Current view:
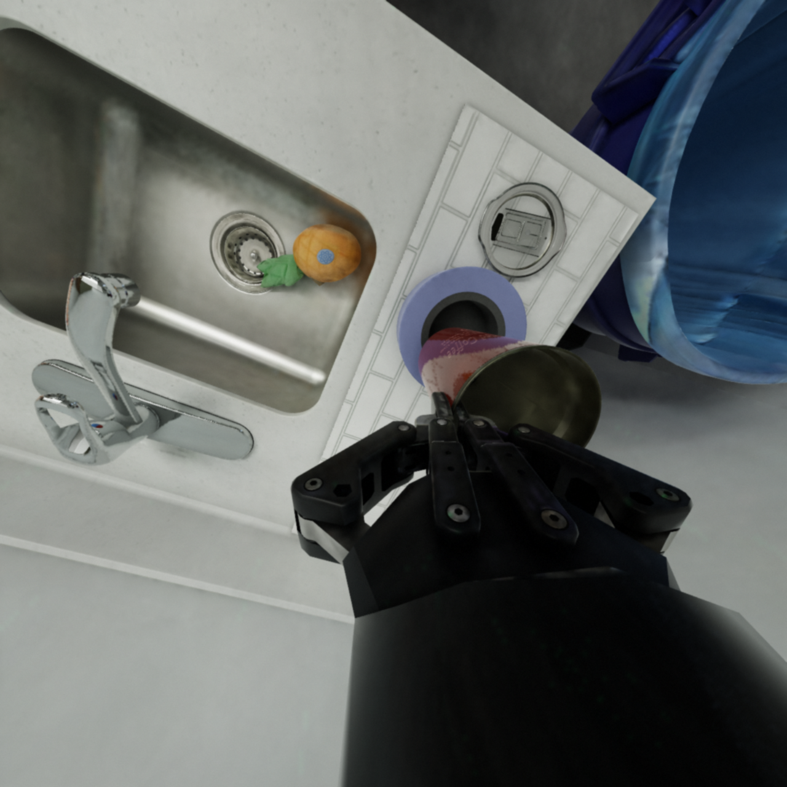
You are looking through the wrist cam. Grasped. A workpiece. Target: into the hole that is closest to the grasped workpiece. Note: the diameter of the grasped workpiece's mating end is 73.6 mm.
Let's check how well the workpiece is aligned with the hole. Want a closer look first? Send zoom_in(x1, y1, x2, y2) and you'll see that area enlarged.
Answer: zoom_in(350, 280, 580, 510)
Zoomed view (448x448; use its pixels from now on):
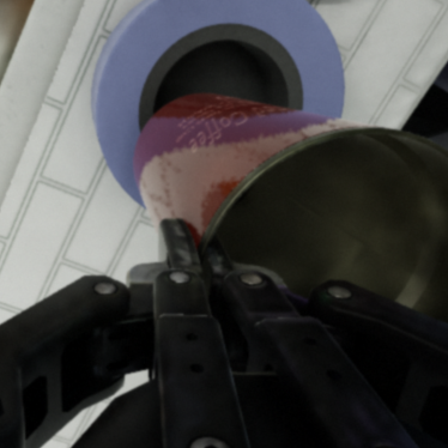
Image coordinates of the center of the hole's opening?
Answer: [220, 111]
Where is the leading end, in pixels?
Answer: [197, 159]
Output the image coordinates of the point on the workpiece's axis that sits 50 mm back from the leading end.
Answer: [230, 187]
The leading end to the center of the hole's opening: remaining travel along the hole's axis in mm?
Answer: 17 mm
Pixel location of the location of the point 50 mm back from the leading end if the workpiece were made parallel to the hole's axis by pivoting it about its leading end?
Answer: [224, 188]
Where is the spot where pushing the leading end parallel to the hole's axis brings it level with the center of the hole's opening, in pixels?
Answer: [189, 151]
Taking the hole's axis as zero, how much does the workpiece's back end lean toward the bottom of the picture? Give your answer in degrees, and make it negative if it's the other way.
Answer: -0.9
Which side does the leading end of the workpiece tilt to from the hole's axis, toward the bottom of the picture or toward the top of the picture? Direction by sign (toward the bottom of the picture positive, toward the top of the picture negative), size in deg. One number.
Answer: 0.9
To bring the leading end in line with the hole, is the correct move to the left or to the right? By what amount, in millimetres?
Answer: Right, 15 mm
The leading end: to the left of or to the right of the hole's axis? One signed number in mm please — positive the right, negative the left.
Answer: -15
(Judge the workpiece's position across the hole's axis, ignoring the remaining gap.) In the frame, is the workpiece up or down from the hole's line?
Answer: It's down from the line in the frame.
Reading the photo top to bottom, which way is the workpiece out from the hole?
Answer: Toward the bottom
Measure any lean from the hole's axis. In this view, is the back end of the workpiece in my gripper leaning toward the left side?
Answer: No
